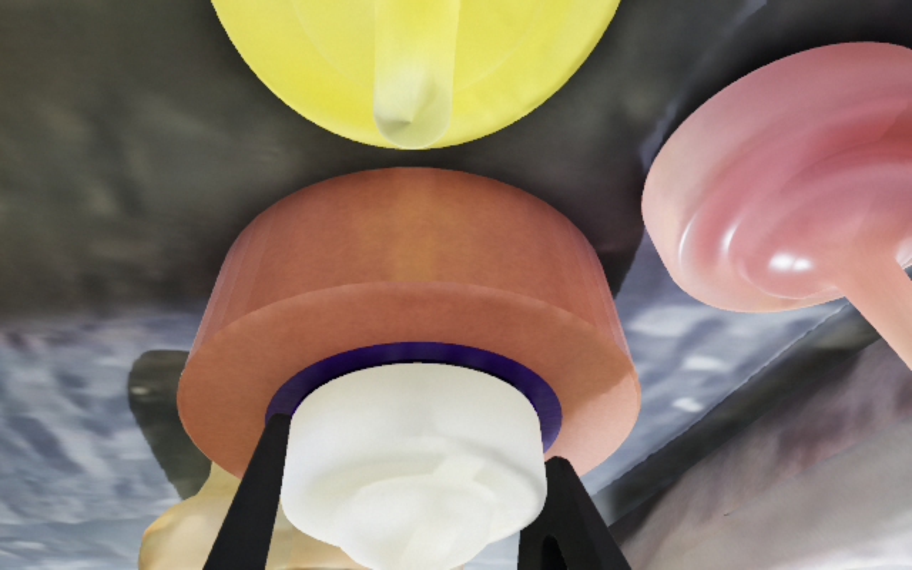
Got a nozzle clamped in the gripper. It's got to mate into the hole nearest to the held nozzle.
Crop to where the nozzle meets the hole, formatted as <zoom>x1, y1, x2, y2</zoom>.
<zoom>270, 70, 770, 570</zoom>
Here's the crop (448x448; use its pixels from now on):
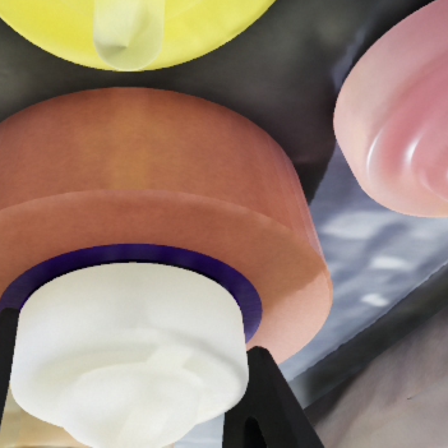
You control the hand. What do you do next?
Shift the nozzle 2.6 mm away from the viewer. Then push it straight in.
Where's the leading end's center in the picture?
(130, 326)
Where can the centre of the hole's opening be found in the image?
(130, 327)
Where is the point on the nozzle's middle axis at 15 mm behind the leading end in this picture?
(130, 387)
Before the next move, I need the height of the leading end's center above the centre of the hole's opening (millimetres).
1.0
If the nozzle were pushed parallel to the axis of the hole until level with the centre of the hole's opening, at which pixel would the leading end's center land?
(130, 322)
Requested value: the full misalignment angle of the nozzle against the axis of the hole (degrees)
0
